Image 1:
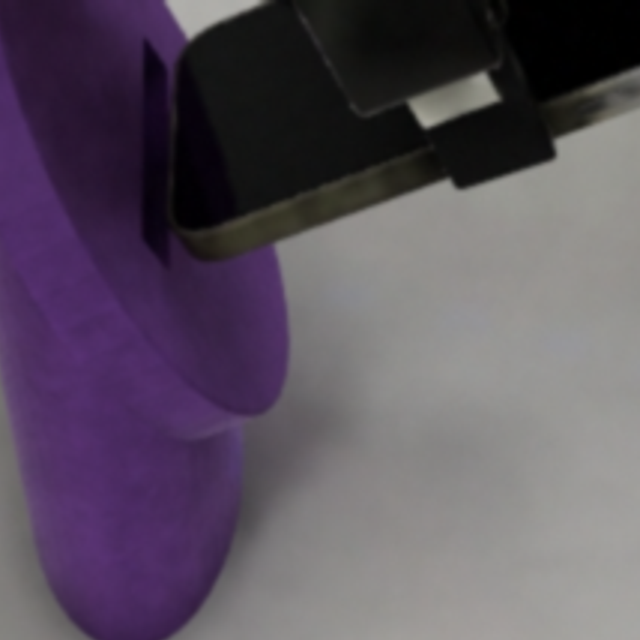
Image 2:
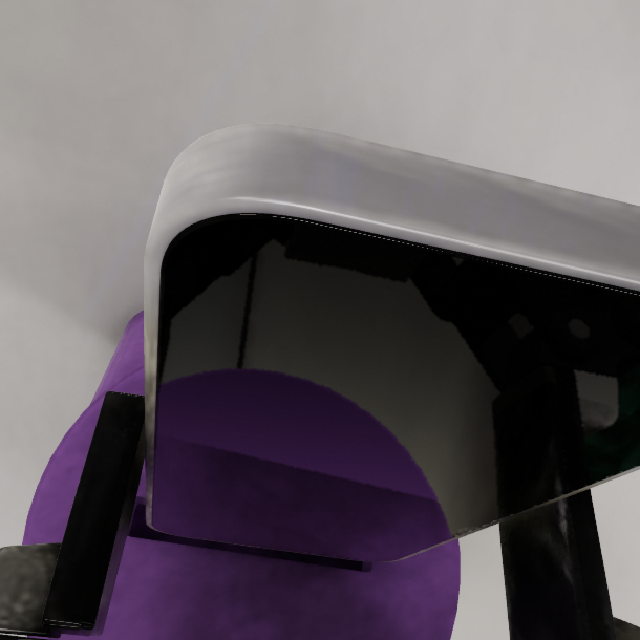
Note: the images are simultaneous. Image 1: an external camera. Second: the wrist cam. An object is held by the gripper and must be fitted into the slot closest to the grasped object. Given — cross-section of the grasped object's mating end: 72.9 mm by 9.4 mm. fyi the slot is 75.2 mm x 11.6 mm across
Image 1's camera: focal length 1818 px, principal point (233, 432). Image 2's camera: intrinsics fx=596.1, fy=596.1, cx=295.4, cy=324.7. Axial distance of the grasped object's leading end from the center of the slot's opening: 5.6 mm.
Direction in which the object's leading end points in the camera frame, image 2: [-0.21, 0.48, 0.85]
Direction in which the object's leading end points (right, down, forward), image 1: [-0.89, 0.29, 0.35]
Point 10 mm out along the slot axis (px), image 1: (193, 130)
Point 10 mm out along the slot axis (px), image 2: (256, 529)

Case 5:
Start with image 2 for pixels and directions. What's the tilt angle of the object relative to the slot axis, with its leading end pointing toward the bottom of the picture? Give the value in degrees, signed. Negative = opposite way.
2
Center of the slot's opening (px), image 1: (155, 147)
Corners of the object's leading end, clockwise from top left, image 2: (174, 502), (369, 531), (368, 563), (167, 535)

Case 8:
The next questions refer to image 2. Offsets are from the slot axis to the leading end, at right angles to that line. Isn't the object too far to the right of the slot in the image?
Yes
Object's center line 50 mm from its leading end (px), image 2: (312, 493)
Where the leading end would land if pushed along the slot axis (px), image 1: (156, 163)

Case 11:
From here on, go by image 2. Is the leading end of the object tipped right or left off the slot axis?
Left
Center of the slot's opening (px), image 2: (253, 534)
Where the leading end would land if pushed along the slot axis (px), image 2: (270, 535)

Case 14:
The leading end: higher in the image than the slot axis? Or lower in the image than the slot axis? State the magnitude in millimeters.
Lower, 0.3 mm
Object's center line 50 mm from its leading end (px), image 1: (377, 73)

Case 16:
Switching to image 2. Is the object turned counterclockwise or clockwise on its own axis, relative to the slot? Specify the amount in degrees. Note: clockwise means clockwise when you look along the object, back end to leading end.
Counterclockwise, 1 degree
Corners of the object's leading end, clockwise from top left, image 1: (171, 56), (190, 84), (183, 258), (163, 230)
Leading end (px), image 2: (272, 533)
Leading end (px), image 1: (177, 153)

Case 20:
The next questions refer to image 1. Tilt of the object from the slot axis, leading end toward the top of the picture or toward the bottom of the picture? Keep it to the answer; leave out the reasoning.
Up

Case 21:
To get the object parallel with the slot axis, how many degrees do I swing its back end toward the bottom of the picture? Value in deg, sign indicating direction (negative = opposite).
-4

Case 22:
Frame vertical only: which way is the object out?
Toward the bottom

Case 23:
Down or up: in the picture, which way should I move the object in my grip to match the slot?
up
